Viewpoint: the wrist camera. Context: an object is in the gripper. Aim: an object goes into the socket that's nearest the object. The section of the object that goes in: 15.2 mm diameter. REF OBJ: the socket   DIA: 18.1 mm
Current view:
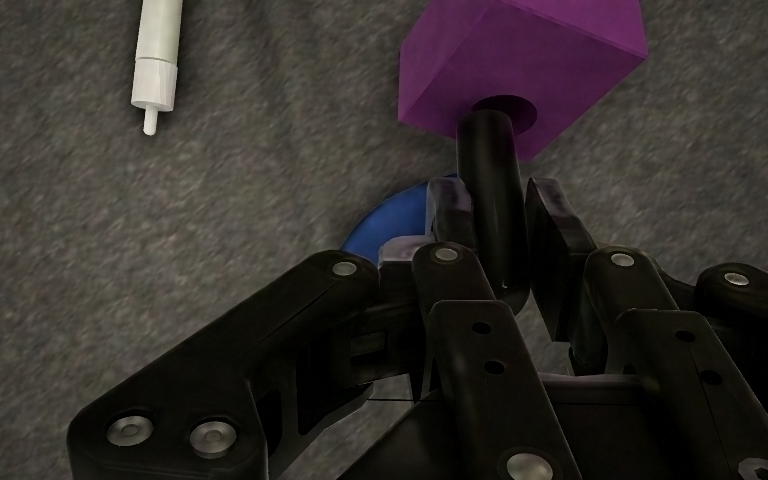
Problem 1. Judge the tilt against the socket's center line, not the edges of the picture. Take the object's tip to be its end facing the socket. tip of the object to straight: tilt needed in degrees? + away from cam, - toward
+2°
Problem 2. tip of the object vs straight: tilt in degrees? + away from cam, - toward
-2°
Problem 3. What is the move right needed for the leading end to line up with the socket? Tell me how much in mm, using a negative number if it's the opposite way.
+4.7
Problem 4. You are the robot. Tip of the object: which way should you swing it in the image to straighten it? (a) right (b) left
a
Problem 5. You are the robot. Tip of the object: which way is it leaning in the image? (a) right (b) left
b
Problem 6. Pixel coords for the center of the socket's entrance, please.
(501, 117)
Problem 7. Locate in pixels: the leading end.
(483, 125)
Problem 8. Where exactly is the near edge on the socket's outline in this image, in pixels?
(501, 94)
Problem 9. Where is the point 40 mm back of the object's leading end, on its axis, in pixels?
(497, 266)
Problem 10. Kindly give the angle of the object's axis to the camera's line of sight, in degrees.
55°
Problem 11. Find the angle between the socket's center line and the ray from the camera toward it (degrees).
52°
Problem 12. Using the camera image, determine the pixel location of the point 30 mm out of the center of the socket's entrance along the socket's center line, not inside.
(506, 217)
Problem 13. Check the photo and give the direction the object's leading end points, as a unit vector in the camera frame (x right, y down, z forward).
[-0.02, -0.90, 0.44]
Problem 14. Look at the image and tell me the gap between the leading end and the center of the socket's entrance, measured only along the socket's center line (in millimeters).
2.3 mm
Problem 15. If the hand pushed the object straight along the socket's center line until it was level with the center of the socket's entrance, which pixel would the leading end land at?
(483, 118)
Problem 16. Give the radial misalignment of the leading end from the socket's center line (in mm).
4.7 mm
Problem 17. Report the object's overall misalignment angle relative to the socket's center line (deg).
4°
